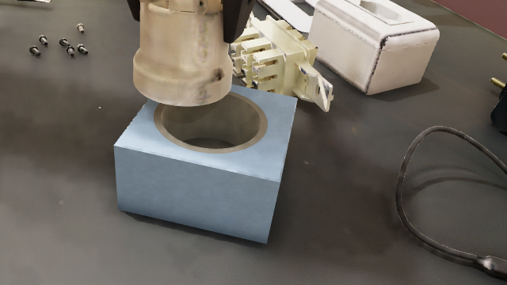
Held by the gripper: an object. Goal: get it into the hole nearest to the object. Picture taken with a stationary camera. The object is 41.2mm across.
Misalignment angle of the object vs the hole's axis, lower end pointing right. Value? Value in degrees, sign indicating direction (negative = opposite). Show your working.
Lower end at (183, 83)
30 mm back along its center line: (186, 13)
If it were straight, that would be at (186, 14)
The difference has a component of 0.1 px right
At about 2.65 px/mm, that's 0.1 / 2.65 = 0.0 mm
Its rear end leans asin(0.0 / 30) = 0° that way
Answer: 0

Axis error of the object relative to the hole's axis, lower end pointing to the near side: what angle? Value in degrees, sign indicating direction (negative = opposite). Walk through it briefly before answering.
Lower end at (183, 83)
30 mm back along its center line: (186, 13)
If it were straight, that would be at (186, 14)
The difference has a component of 1.5 px to the far side
At about 1.0 px/mm, that's 1.5 / 1.0 = 1.5 mm
Its rear end leans asin(1.5 / 30) = 3° that way, so its lower end points to the near side
Answer: +3

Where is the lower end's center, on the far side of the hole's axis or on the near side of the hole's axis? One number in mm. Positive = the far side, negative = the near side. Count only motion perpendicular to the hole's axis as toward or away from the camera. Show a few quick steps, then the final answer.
Lower end at (183, 83), hole at (211, 117)
Gap along the axis ≈ 10.1 mm
Pushed straight in, it lands at (182, 103)
Its miss has a component of 11.9 px to the far side
Scale that way ≈ 1.28 px/mm
Offset = 11.9 / 1.28 = 9.3 mm
Answer: +9.3

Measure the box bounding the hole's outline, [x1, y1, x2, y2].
[161, 91, 260, 148]

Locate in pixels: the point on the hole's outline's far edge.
(212, 91)

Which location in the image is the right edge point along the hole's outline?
(261, 121)
